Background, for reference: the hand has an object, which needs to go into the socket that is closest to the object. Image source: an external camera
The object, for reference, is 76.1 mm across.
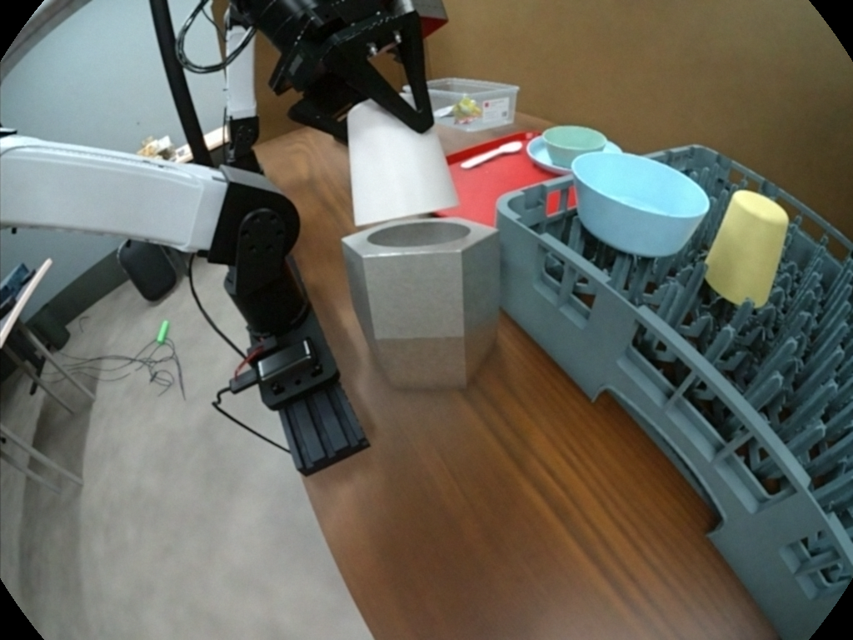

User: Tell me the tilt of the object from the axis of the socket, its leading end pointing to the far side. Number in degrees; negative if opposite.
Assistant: -9
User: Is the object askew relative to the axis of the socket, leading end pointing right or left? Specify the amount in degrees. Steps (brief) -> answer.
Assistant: Leading end at x=407, y=215
50 mm back along its center line: x=394, y=149
If it were straight, that would be at x=401, y=146
The difference has a component of 7.4 px left
At about 1.43 px/mm, that's 7.4 / 1.43 = 5.2 mm
Its tail end leans asin(5.2 / 50) = 6° that way, so its leading end points right
So: 6° right
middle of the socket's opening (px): x=418, y=232
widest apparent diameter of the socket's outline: 105 px
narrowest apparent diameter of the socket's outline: 24 px
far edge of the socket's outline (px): x=417, y=222
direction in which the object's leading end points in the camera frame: [0.18, 0.93, 0.32]
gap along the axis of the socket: 16.0 mm
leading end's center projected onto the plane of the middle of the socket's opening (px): x=409, y=236
